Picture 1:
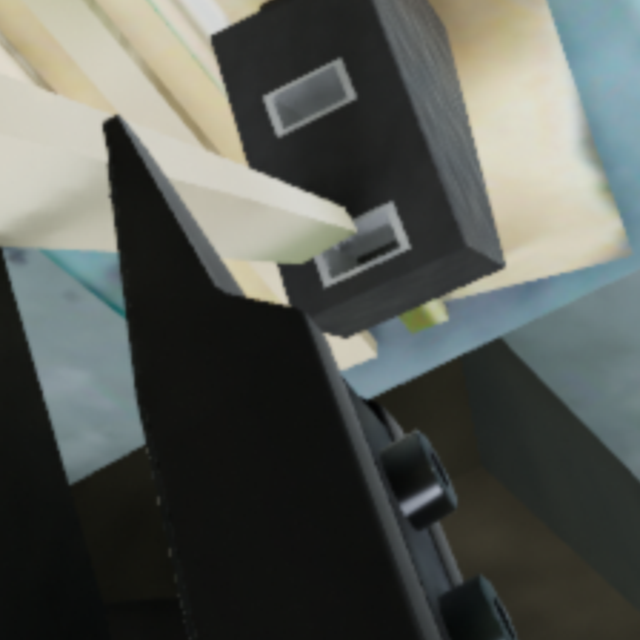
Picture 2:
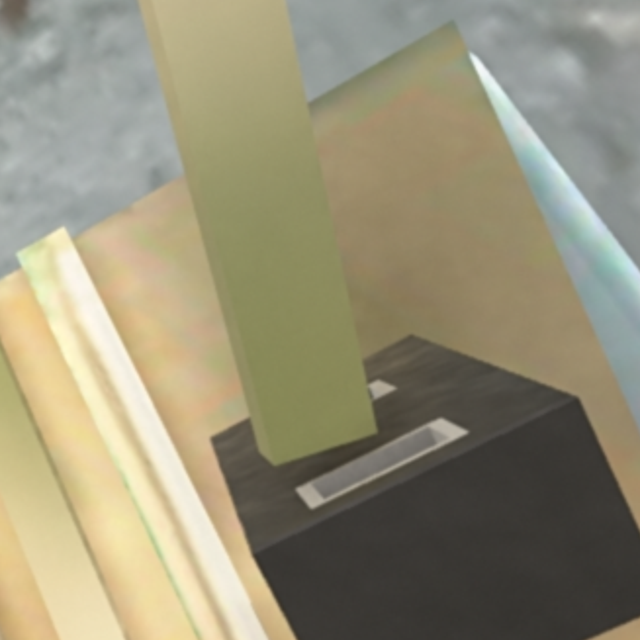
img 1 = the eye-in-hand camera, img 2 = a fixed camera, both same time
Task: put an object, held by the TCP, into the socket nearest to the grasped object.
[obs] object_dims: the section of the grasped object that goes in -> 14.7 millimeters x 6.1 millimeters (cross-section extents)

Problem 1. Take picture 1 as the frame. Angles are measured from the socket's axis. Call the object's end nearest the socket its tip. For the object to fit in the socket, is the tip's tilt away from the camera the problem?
Yes
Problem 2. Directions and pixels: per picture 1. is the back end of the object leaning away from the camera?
no
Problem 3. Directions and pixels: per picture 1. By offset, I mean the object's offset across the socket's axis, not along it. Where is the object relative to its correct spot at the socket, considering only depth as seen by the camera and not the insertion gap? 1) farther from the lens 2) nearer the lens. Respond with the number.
1
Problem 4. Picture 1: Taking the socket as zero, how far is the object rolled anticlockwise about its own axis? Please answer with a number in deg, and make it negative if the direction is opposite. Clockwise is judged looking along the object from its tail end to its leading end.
7
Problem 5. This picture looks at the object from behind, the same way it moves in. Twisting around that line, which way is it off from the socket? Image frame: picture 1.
Counterclockwise.
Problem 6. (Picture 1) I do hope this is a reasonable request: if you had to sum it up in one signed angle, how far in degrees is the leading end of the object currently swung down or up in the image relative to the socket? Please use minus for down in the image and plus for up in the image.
+2°
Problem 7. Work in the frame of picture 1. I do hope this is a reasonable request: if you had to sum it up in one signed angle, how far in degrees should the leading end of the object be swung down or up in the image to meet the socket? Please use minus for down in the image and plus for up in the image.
-2°
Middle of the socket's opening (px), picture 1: [358, 244]
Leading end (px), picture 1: [322, 236]
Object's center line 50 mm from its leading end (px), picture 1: [280, 226]
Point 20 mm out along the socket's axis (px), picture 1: [322, 227]
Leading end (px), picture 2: [317, 445]
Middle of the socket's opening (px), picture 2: [377, 462]
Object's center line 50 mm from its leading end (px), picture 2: [228, 77]
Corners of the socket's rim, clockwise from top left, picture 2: [310, 484], [430, 425], [450, 438], [322, 500]
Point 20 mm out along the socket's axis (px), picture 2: [311, 330]
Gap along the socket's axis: 0.48 cm
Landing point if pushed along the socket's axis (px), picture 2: [333, 475]
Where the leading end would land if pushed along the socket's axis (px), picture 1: [331, 239]
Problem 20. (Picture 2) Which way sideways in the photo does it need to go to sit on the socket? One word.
right
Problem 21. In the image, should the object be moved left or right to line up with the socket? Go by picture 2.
Right
